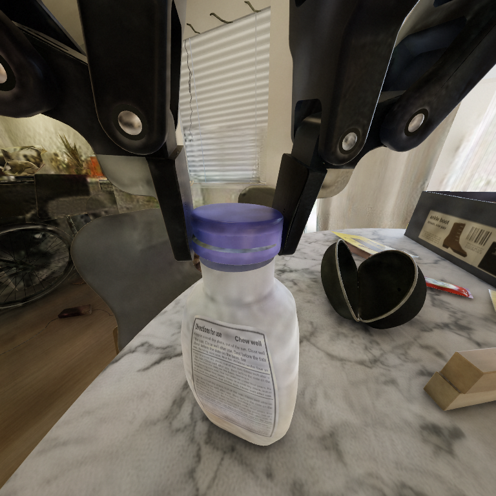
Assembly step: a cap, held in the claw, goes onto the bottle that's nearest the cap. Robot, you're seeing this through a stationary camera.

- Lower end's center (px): [236, 243]
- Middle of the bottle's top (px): [237, 252]
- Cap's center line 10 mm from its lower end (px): [237, 222]
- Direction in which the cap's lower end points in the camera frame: [-0.04, 0.91, 0.42]
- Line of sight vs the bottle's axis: 65°
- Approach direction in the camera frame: [0.02, 0.91, 0.41]
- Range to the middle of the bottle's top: 7.7 cm
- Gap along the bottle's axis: 4.4 mm
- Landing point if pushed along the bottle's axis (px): [237, 251]
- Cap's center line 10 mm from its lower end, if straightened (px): [235, 222]
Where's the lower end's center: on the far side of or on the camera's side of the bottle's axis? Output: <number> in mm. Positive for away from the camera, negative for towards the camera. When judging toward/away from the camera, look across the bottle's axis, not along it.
0.0
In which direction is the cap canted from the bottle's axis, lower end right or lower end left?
Left
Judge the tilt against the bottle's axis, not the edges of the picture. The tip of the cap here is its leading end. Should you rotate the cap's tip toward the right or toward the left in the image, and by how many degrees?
Toward the right, 3°
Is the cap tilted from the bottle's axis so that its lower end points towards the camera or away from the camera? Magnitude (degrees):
1° away
